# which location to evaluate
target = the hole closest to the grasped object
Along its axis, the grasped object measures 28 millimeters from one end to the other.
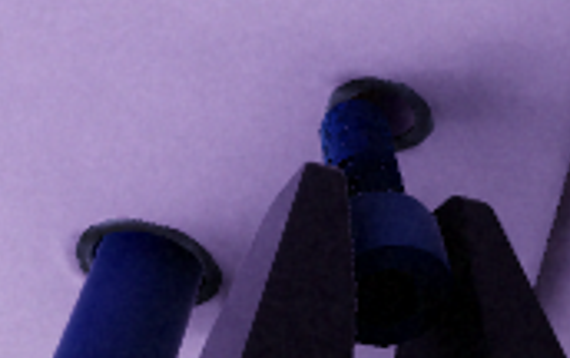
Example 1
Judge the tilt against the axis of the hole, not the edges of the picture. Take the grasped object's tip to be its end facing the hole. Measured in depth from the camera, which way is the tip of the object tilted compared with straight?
Away from the camera
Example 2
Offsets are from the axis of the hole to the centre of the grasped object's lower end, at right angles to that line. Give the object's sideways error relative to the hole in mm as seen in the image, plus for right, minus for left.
-2.8 mm
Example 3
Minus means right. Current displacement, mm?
2.8 mm
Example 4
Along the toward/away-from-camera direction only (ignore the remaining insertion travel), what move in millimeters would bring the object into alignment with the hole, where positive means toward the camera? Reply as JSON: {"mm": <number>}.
{"mm": -1.3}
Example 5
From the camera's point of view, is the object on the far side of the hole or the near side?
The near side
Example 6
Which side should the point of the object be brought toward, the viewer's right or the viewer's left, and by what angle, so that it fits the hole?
The viewer's right, 13°
